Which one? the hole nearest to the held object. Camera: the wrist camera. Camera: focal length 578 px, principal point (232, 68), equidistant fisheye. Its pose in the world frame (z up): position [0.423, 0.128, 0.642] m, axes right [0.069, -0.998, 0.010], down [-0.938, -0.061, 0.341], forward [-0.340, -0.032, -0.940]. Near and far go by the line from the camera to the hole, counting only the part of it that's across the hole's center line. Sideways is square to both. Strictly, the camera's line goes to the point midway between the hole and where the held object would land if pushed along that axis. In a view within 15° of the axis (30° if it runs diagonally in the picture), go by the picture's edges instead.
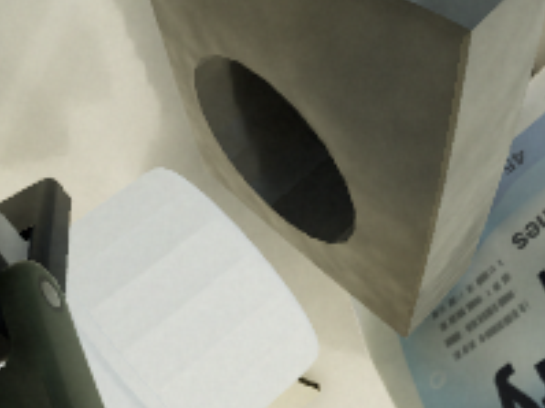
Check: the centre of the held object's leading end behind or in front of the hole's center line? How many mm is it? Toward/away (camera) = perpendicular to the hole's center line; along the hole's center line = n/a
In front, 7.0 mm

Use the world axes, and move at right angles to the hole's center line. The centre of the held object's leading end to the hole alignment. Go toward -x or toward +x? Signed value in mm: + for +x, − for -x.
4.2

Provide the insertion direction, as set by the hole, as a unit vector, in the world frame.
[0.42, -0.73, -0.54]

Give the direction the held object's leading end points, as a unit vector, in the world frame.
[0.42, -0.73, -0.53]
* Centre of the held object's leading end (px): (234, 263)
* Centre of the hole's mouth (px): (268, 154)
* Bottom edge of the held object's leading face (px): (313, 354)
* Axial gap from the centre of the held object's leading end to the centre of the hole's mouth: 26.3 mm
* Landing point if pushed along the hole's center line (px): (315, 194)
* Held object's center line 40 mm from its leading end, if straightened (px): (97, 371)
